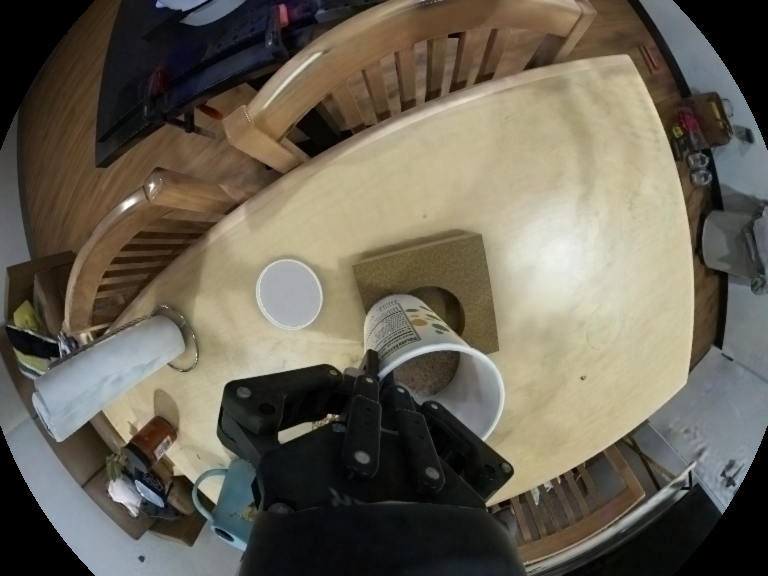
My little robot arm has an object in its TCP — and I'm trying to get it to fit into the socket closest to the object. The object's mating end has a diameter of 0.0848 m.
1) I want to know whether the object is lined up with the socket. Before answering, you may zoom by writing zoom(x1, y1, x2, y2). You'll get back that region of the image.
zoom(310, 220, 550, 460)
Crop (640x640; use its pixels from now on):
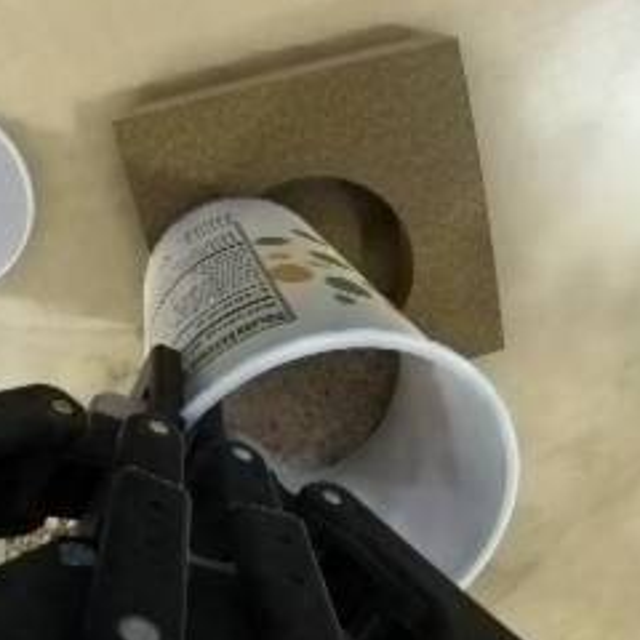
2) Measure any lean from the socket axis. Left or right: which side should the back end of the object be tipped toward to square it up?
Left
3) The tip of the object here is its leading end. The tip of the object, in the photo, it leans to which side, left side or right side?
left
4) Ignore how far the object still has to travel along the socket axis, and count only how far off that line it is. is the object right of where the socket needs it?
no
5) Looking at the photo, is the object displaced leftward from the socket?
Yes
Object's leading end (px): [239, 292]
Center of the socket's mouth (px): [316, 275]
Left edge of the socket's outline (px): [216, 290]
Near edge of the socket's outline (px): [303, 177]
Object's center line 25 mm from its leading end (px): [247, 311]
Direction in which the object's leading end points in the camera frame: [-0.07, -0.15, 0.99]
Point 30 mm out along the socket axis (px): [324, 302]
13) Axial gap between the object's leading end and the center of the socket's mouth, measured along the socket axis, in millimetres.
Hard to tell at this size: probably 0 to 14 mm. A closer look would help.
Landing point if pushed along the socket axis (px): [239, 286]
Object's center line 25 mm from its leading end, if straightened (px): [240, 316]
